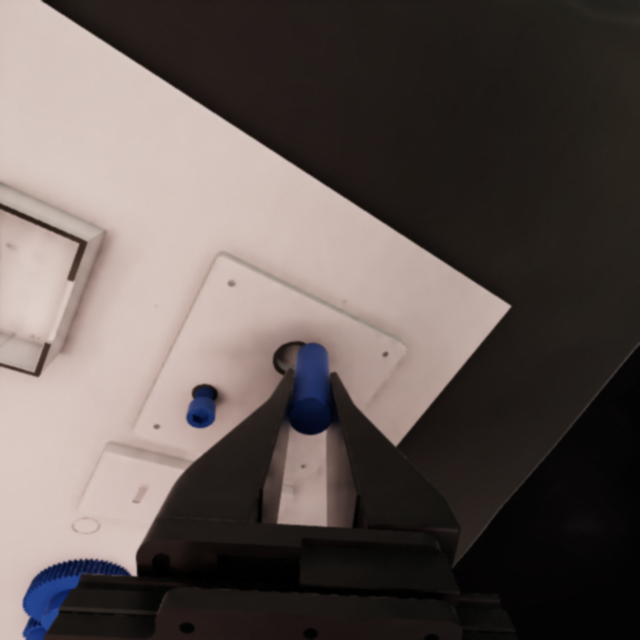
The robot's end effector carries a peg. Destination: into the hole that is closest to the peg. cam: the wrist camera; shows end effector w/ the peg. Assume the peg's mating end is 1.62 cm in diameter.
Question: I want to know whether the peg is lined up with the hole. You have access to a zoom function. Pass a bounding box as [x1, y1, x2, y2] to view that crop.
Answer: [200, 260, 380, 440]
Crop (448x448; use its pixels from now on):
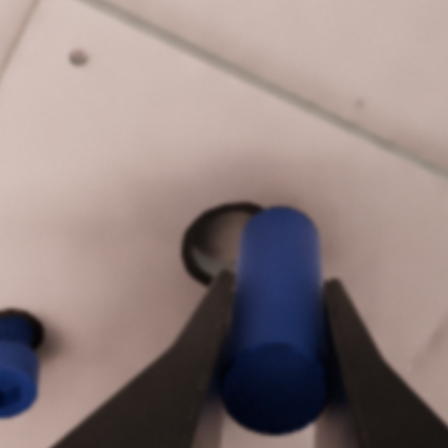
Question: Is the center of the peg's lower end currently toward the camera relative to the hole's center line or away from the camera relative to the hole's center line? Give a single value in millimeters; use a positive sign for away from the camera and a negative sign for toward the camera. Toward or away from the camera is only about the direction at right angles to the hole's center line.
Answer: -3.0
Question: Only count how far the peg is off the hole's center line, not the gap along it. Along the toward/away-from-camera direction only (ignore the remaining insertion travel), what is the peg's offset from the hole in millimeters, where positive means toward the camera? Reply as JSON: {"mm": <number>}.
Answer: {"mm": 3.0}
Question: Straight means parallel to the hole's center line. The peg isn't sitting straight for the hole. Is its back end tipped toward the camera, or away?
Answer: Toward
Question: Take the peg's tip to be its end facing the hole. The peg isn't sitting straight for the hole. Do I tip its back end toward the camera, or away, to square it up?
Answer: Away
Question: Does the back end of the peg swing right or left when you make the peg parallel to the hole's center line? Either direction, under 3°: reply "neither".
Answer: right
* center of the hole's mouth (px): (233, 247)
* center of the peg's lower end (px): (280, 241)
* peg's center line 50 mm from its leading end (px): (275, 393)
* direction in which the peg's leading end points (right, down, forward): [-0.01, -0.34, 0.94]
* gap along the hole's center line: 7.1 mm
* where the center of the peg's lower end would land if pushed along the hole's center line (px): (274, 223)
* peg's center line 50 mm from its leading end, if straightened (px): (337, 420)
